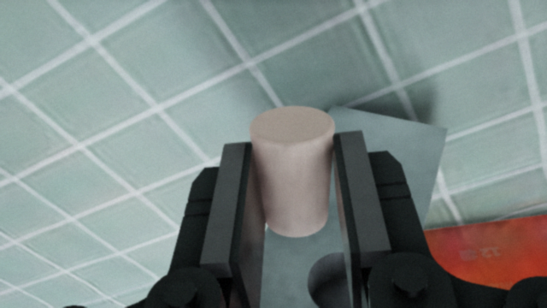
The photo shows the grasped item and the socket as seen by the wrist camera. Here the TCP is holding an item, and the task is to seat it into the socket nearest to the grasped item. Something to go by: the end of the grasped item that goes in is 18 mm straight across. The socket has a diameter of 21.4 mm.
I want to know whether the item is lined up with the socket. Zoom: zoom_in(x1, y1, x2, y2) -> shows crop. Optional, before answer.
zoom_in(170, 18, 460, 308)
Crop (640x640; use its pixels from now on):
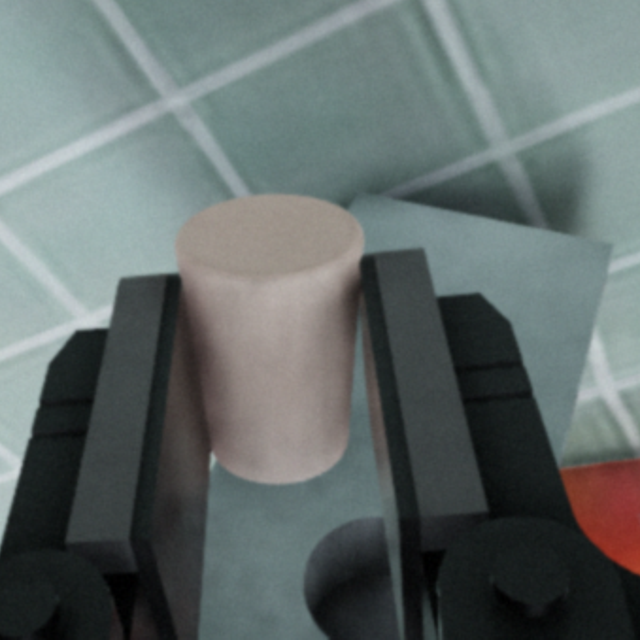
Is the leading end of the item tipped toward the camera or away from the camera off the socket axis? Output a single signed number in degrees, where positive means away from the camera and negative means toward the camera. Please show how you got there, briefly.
Leading end at (278, 440)
20 mm back along its center line: (271, 291)
If it were straight, that would be at (270, 321)
The difference has a component of 34.7 px away from the camera
At about 6.95 px/mm, that's 34.7 / 6.95 = 5.0 mm
Its rear end leans asin(5.0 / 20) = 14° that way, so its leading end points toward the camera
Answer: -14
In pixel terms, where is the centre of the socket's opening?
(382, 584)
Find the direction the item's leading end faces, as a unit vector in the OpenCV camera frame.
[0.06, 0.86, 0.51]
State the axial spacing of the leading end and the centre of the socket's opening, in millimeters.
31.5
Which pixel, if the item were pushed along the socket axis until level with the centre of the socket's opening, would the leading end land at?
(288, 579)
